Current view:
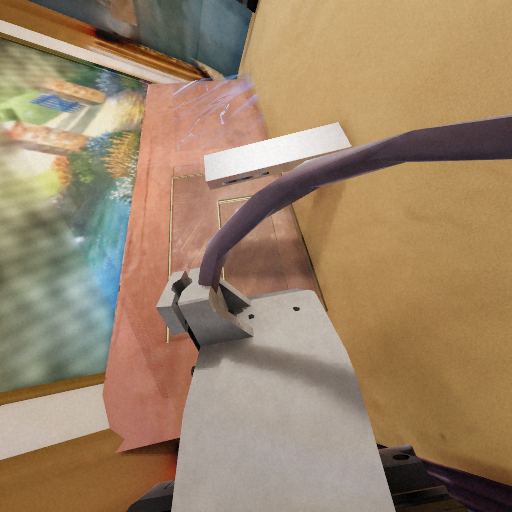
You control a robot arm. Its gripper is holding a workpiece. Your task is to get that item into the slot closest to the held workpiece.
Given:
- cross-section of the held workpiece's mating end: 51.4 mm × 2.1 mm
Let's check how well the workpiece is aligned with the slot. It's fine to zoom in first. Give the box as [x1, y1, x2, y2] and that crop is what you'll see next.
[140, 110, 350, 320]
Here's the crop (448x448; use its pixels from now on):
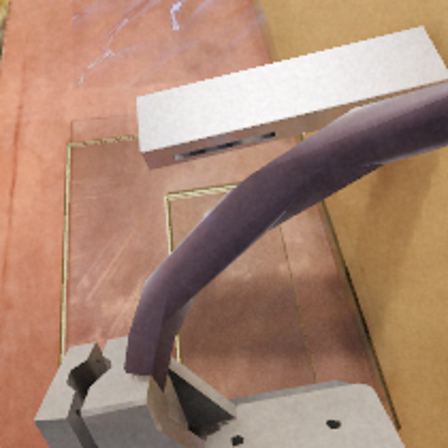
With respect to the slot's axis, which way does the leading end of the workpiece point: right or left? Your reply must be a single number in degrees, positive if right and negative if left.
+1
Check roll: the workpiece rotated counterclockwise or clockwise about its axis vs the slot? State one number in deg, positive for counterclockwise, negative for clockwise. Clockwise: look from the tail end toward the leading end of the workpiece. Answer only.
-4
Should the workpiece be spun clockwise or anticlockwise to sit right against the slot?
anticlockwise
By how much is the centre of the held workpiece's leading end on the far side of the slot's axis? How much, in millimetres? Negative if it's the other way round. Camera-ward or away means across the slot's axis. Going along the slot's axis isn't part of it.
+1.8
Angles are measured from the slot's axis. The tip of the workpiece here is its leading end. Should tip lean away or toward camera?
away
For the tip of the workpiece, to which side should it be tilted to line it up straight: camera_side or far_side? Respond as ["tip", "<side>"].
["tip", "far_side"]
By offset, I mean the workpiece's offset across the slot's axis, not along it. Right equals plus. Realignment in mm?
6.6 mm
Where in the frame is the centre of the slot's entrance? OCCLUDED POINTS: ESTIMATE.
x=224, y=146
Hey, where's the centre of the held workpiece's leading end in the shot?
x=217, y=185
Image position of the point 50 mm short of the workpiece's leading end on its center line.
x=231, y=276
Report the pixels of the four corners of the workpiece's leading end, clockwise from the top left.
x=166, y=192, x=268, y=175, x=268, y=178, x=167, y=195
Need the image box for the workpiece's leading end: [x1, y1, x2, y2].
[166, 175, 268, 195]
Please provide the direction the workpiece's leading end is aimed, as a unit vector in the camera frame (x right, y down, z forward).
[-0.15, -0.92, 0.37]
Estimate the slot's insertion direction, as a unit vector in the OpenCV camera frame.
[-0.16, -0.90, 0.40]
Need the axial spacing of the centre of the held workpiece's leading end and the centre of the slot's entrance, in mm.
22.4 mm
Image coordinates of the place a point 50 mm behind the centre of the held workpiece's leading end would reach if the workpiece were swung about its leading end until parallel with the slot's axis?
x=232, y=274
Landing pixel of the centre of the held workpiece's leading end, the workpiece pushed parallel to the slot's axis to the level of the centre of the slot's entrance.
x=211, y=151
